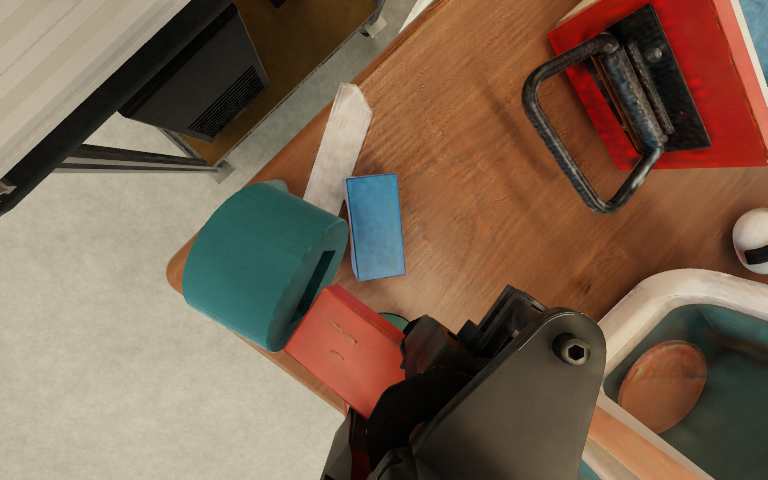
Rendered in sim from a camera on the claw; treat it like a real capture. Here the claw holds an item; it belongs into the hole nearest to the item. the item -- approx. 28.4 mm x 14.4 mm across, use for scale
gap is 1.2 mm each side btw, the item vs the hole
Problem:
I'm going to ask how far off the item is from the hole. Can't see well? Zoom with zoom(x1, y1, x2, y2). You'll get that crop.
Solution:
zoom(220, 210, 430, 420)
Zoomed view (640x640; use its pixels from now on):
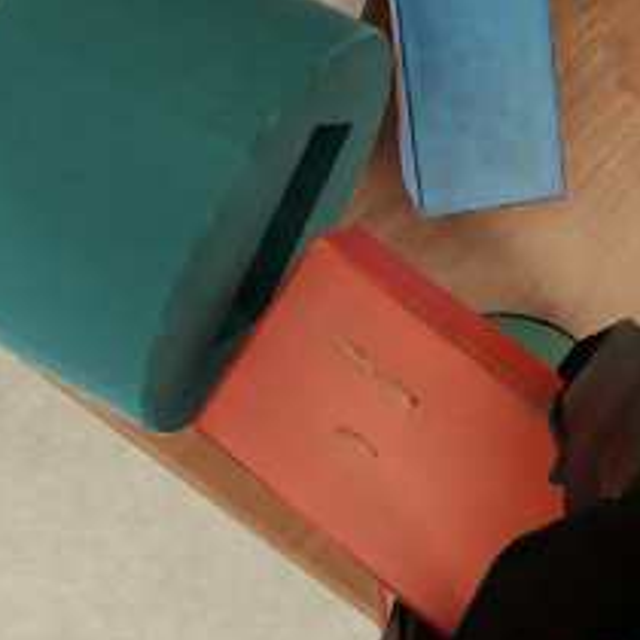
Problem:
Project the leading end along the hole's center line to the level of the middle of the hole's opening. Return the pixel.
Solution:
[238, 299]
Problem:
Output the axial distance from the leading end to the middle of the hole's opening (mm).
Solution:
5 mm
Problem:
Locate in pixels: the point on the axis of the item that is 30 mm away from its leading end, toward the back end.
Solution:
[469, 471]
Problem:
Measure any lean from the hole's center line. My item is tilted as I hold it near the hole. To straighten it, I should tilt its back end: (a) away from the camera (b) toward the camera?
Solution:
a
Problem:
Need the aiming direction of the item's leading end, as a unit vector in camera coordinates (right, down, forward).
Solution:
[-0.81, -0.55, 0.20]
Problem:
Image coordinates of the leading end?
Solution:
[275, 319]
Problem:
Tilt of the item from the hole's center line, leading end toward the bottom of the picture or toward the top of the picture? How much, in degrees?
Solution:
up, 9.1 degrees
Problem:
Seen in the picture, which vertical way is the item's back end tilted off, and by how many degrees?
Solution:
Down, 9.1°
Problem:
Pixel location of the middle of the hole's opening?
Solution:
[286, 229]
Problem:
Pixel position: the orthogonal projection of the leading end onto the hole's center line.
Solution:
[322, 248]
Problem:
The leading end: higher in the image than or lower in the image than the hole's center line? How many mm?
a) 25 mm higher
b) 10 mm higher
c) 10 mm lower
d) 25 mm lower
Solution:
c
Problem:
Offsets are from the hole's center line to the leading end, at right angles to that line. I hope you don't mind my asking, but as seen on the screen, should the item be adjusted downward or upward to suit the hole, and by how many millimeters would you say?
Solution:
Upward, 10 mm
